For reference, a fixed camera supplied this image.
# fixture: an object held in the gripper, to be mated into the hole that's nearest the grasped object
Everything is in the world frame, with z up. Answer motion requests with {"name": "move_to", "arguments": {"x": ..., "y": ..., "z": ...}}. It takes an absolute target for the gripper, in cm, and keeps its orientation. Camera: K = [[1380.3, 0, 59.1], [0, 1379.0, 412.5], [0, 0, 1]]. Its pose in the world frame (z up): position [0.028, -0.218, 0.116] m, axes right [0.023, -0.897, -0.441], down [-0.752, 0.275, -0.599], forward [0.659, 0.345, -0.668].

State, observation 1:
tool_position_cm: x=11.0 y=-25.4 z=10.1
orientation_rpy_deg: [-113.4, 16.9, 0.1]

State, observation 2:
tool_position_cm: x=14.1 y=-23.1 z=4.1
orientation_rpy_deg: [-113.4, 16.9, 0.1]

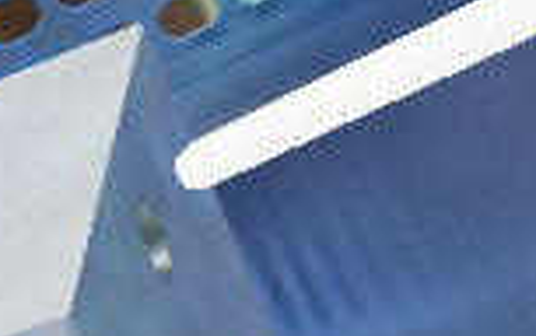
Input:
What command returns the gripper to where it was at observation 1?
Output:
{"name": "move_to", "arguments": {"x": 11.0, "y": -25.4, "z": 10.1}}
